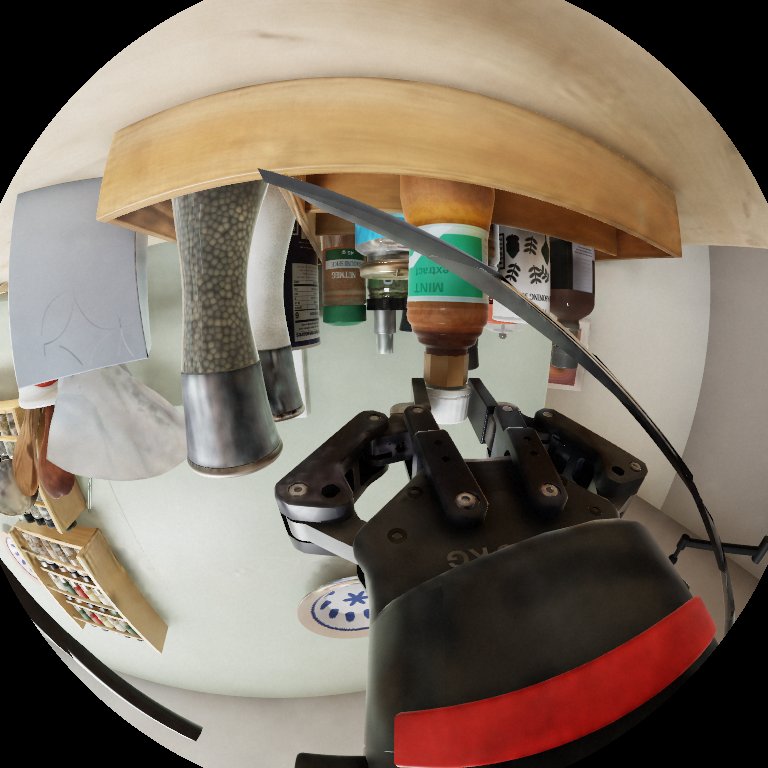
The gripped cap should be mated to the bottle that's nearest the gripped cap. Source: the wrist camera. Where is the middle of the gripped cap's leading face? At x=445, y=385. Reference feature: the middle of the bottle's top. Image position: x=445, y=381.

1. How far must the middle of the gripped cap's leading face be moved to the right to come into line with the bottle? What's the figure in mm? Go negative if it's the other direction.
0.0
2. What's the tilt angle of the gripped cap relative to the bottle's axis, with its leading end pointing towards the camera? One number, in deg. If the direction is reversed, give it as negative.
-4
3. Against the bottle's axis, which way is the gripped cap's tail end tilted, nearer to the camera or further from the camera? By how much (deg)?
Nearer, 4 degrees
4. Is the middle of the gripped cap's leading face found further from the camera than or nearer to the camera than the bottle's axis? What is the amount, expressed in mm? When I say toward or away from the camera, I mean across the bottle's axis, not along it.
Hard to tell from this view: somewhere between 1.0 mm nearer and 9.0 mm further. I'd look again from closer, or from another side.
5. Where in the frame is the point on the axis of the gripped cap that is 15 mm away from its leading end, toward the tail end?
x=443, y=410
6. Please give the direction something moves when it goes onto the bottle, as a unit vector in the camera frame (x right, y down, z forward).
[-0.01, -0.97, -0.26]
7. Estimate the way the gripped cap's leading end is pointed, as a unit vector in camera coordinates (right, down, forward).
[0.01, -0.98, -0.20]
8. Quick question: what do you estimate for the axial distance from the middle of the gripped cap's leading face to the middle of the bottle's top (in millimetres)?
3.1 mm
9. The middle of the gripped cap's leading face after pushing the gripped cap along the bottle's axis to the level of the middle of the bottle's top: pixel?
x=445, y=379
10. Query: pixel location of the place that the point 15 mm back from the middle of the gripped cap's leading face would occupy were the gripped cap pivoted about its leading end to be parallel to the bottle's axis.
x=444, y=409
